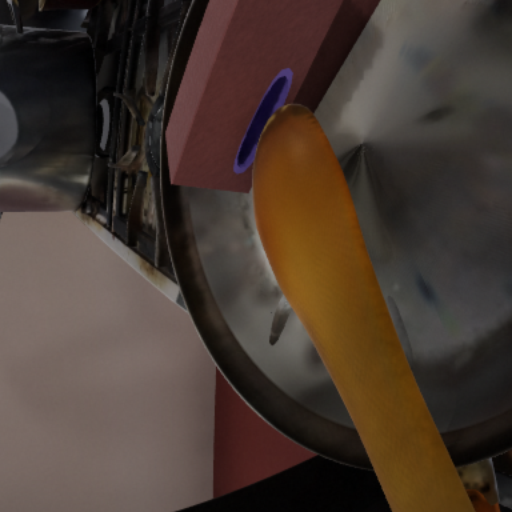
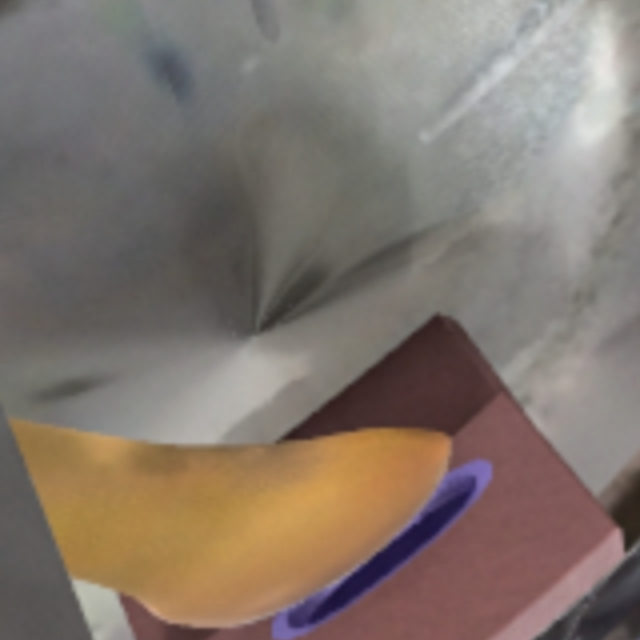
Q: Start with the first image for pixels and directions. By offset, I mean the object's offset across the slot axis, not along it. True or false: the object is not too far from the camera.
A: False
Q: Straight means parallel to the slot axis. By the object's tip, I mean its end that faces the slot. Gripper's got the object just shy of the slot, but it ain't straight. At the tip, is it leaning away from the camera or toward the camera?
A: Away
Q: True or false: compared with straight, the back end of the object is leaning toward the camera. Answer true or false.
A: true
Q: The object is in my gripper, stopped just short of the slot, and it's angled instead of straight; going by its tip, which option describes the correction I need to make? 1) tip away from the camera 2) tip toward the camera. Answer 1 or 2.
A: 2
